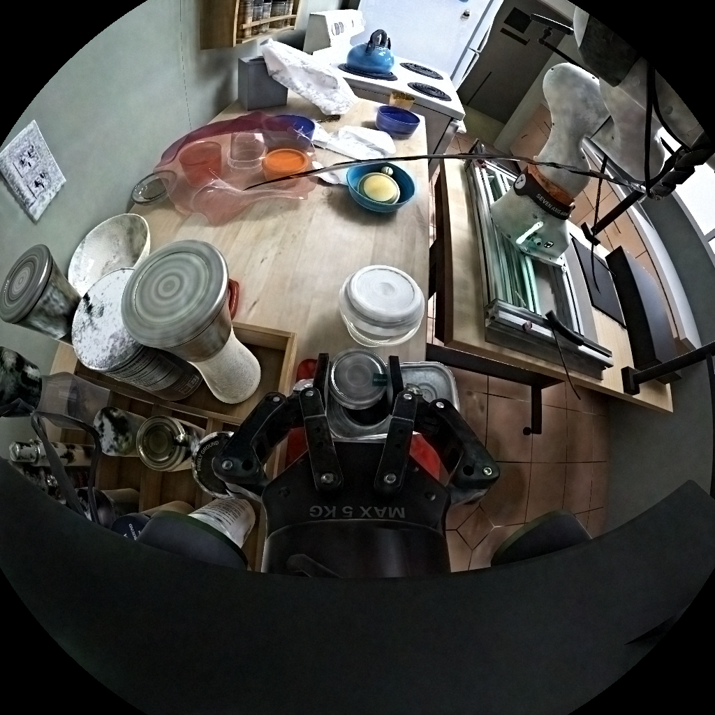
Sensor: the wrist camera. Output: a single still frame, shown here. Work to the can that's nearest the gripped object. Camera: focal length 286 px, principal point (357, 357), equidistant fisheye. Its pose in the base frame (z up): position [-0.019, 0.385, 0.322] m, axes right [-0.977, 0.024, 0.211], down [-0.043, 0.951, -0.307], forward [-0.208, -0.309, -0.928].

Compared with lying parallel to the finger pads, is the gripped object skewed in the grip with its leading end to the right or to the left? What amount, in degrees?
3° left

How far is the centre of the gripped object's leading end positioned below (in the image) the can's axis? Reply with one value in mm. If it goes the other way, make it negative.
-11.5

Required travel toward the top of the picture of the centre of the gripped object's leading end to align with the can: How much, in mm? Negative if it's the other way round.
-11.5

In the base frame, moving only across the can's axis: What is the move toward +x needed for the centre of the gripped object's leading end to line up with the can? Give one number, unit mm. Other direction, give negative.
-10.1

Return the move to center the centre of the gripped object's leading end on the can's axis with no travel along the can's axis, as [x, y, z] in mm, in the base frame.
[-10.1, 11.8, 0.0]

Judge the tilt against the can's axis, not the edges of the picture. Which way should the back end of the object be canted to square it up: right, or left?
It should be canted right.

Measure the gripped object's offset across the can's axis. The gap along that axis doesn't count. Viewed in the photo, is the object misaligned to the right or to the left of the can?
Left

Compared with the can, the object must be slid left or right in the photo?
Right

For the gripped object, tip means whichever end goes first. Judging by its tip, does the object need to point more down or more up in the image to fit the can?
up

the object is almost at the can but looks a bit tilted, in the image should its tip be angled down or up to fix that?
its tip should be angled up.

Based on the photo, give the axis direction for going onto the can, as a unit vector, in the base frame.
[0.00, 0.00, -1.00]

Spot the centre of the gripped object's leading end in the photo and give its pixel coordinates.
(356, 381)

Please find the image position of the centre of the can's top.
(369, 399)

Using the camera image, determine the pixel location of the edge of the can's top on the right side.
(393, 400)

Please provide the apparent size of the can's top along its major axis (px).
51

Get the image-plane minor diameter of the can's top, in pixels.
49

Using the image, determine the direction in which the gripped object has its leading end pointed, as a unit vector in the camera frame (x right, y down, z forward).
[-0.09, 0.43, 0.90]

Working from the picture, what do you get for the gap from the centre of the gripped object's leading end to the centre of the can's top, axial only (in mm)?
5.6

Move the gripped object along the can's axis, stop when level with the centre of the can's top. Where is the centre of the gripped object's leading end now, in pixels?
(355, 383)

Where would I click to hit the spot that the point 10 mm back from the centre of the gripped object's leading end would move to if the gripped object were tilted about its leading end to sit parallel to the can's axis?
(359, 378)
